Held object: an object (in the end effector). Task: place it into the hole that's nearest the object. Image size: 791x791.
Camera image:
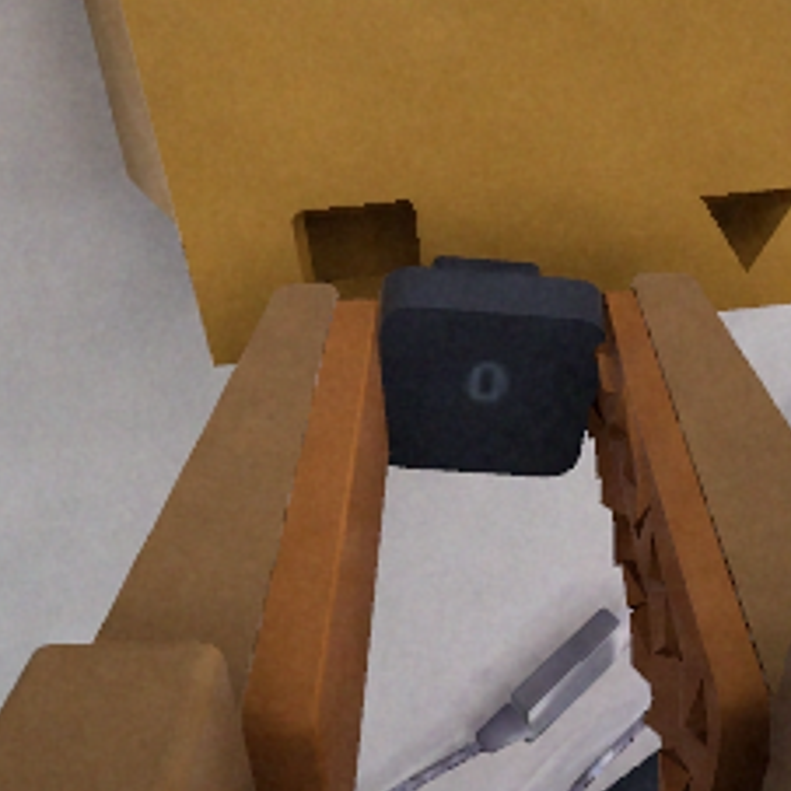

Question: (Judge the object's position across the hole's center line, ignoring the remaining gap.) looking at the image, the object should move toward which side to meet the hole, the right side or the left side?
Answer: the left side
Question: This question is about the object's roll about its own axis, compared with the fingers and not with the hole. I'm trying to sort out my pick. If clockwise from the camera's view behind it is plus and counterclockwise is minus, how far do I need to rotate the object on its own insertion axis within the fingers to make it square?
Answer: -7°
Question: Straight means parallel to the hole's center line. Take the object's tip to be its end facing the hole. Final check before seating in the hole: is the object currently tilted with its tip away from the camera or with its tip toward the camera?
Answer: It is tilted with its tip 7° toward the camera.
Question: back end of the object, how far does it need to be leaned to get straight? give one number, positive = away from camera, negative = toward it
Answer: -7°
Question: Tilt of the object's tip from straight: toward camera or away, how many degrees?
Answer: Toward, 7°
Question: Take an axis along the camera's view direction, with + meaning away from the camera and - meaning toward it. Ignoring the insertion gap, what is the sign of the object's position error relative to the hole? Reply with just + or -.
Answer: +
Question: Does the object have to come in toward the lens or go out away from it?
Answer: in
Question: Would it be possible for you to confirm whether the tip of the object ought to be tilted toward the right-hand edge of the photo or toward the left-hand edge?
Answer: It ought to be tilted toward the left-hand edge.
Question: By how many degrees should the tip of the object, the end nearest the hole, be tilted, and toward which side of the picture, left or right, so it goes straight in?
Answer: 4° to the left
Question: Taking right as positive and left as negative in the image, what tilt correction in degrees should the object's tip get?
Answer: -4°
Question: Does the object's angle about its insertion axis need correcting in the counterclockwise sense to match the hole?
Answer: Yes.
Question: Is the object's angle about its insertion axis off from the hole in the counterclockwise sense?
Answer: No.
